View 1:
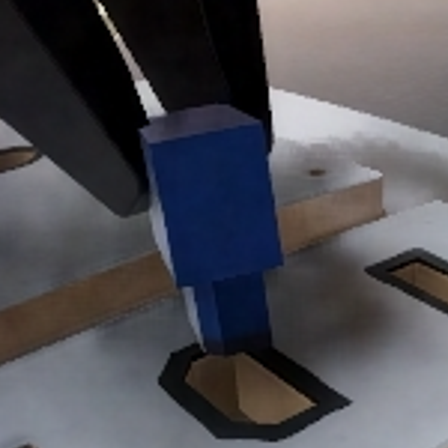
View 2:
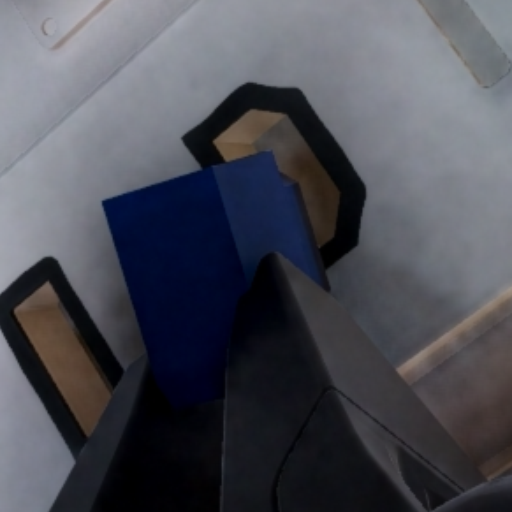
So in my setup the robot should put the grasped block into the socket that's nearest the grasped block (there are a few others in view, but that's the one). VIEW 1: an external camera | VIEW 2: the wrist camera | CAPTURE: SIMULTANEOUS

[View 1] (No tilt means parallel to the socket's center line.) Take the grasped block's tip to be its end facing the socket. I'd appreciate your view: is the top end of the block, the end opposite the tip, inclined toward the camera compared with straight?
No
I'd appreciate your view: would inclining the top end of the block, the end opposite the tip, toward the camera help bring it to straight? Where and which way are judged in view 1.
Yes
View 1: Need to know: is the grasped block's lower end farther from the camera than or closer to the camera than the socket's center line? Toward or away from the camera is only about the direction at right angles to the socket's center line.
farther
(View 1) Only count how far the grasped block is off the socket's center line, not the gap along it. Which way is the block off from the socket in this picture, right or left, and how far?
Left, 1 mm
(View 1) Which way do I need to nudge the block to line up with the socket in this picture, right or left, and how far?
Right, 1 mm
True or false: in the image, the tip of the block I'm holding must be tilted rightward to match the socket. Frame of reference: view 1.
False
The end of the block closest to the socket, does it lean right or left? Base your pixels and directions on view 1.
It leans right.
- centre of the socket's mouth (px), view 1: (240, 383)
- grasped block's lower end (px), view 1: (226, 327)
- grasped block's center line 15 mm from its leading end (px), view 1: (207, 214)
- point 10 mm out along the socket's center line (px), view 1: (234, 311)
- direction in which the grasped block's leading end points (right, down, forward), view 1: [0.14, 0.86, 0.48]
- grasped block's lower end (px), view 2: (283, 244)
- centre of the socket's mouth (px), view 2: (281, 178)
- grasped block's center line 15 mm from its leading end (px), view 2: (233, 268)
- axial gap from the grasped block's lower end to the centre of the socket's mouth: 4 mm
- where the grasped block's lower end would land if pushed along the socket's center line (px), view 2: (295, 243)
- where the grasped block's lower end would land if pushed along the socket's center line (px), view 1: (229, 350)
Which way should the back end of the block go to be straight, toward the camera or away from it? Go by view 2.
Away from the camera, by 4°.
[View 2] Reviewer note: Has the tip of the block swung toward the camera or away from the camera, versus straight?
The tip has swung 4° away from the camera.
